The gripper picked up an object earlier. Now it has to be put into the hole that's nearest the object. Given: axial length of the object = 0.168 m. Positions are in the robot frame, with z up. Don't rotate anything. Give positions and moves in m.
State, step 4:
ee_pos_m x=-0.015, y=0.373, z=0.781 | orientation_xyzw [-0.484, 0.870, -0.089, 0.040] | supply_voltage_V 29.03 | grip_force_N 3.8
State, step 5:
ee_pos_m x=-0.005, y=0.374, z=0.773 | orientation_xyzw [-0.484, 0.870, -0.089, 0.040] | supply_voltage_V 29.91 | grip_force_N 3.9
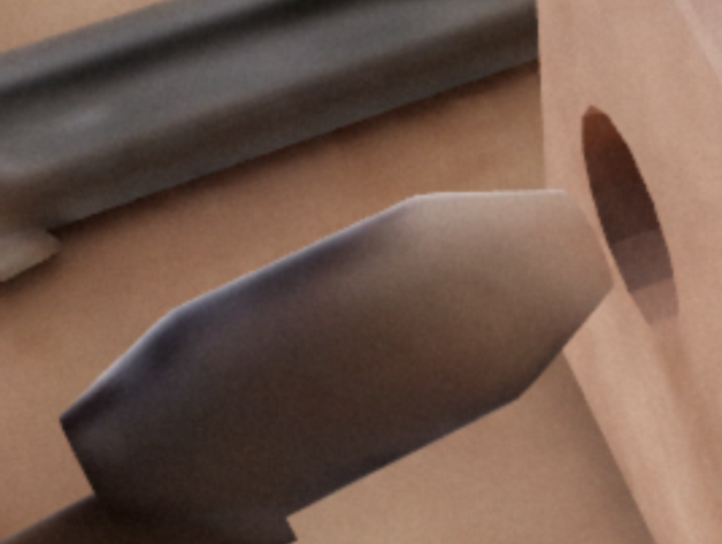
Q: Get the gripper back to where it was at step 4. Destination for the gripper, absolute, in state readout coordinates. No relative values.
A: x=-0.015, y=0.373, z=0.781
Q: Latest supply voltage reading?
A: 29.91 V
